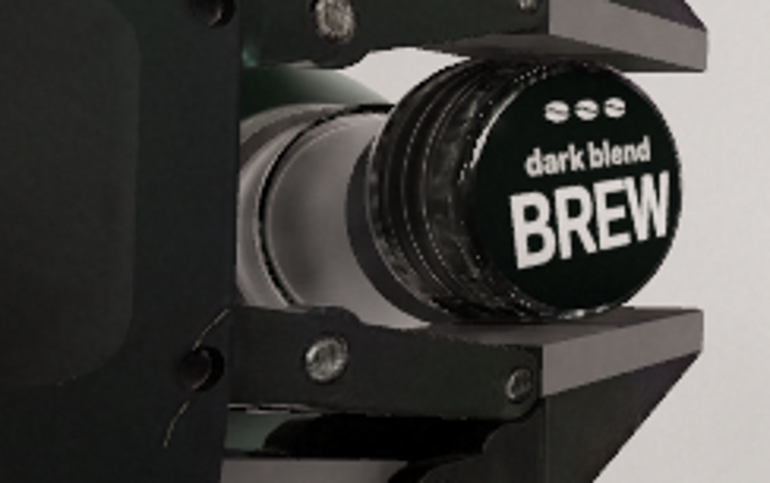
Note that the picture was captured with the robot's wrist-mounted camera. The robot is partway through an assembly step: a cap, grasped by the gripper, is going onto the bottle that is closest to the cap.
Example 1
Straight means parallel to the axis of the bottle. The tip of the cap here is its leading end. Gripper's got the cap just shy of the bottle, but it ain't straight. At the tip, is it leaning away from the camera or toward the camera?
Away
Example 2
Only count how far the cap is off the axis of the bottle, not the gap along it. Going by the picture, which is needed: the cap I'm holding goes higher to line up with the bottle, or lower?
lower
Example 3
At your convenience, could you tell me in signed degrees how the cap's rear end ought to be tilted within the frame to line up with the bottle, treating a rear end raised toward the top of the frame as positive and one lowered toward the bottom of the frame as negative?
+7.6°
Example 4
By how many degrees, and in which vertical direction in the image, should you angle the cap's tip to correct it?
7.6° down
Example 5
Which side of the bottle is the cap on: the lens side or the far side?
the lens side
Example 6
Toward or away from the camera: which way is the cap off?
Toward the camera
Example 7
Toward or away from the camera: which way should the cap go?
Away from the camera
